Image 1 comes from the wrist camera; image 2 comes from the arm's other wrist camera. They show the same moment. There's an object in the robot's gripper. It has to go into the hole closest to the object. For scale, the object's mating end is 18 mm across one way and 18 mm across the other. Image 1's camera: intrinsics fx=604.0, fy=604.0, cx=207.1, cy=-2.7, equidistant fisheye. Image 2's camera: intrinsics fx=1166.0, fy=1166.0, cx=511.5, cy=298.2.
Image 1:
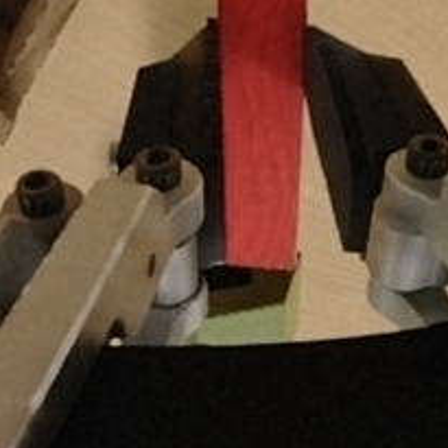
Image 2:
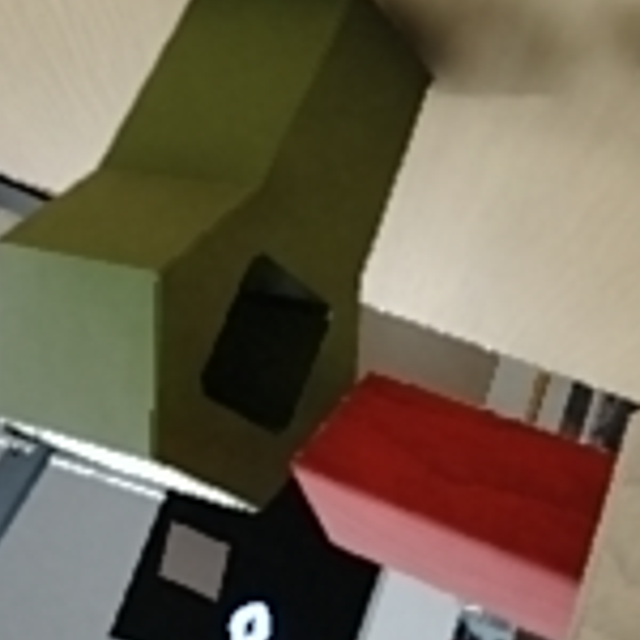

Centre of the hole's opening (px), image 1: [223, 266]
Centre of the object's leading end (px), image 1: [263, 247]
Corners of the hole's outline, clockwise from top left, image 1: [182, 251], [248, 241], [267, 281], [195, 293]
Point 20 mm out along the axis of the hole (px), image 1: [221, 208]
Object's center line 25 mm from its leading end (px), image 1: [264, 171]
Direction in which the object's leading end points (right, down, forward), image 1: [0.04, 0.95, 0.32]
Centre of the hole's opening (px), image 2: [270, 346]
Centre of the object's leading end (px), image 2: [347, 454]
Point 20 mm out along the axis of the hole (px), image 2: [392, 372]
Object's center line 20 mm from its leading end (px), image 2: [468, 501]
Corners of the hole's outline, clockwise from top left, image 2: [256, 247], [335, 308], [283, 439], [195, 390]
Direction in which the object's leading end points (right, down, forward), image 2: [-0.83, -0.23, 0.51]
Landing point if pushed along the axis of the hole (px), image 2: [278, 436]
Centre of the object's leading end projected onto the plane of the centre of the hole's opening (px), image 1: [263, 281]
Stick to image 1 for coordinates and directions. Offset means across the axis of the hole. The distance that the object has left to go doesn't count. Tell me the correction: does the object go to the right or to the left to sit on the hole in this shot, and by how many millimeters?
To the left, 10.9 millimeters
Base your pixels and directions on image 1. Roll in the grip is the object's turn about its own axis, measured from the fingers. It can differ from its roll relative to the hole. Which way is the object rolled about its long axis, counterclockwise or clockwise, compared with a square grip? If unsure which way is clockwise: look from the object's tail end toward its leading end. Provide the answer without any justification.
Clockwise
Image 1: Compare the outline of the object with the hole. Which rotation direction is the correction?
Counterclockwise
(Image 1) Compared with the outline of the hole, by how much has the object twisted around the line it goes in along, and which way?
Clockwise, 22°.
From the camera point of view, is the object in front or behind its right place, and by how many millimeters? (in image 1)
In front, 7.5 mm
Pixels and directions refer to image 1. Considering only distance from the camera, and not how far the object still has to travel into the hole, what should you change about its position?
Move it farther from the camera
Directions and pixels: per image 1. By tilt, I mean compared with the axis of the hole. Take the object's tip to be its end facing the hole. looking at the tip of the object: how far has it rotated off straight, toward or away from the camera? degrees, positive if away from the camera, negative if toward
+6°
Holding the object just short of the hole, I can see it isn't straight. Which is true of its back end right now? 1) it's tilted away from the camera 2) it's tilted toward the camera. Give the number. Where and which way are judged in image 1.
2
